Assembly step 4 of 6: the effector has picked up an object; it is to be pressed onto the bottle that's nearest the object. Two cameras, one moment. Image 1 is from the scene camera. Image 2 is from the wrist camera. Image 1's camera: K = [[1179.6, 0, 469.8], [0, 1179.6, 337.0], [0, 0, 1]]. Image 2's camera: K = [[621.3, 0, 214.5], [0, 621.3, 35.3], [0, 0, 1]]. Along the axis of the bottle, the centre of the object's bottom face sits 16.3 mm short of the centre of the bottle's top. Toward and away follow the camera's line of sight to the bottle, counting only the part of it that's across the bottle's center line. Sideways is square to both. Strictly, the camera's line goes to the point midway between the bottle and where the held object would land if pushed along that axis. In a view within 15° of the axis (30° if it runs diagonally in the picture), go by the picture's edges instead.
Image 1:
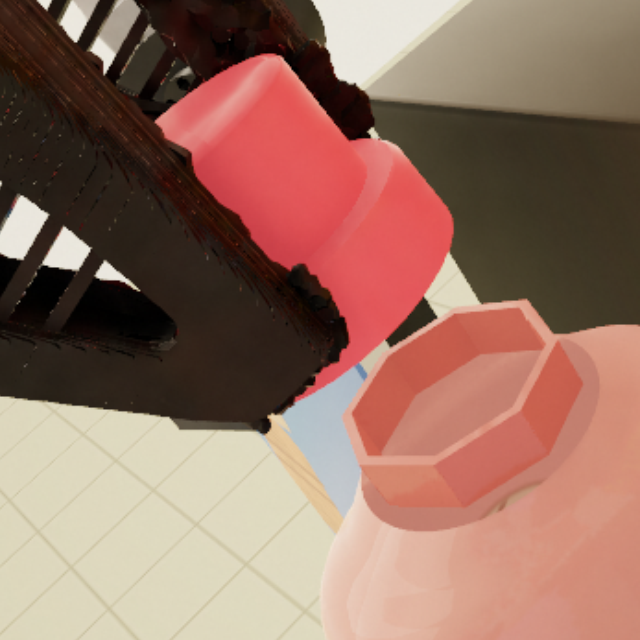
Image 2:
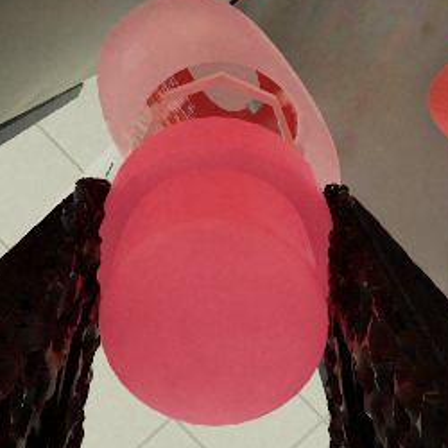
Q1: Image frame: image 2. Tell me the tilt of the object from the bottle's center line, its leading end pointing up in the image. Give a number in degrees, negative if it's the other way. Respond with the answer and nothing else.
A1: 6.7
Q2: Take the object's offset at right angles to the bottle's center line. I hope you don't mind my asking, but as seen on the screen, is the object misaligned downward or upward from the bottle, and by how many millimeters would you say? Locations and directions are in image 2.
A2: Downward, 7.5 mm
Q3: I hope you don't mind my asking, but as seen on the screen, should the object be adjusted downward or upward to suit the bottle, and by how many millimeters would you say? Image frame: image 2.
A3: Upward, 7.5 mm
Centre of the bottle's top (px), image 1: (446, 378)
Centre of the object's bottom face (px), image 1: (328, 301)
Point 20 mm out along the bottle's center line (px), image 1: (366, 258)
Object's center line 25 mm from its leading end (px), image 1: (189, 143)
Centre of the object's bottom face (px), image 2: (215, 225)
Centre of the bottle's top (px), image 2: (218, 156)
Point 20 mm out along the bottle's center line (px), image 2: (219, 186)
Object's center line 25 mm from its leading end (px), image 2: (213, 318)
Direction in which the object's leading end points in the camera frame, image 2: [0.01, -0.15, 0.99]
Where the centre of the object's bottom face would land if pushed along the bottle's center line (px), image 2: (215, 195)
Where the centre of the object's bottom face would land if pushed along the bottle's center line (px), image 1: (394, 395)
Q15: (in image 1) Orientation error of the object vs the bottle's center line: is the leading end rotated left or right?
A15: Right
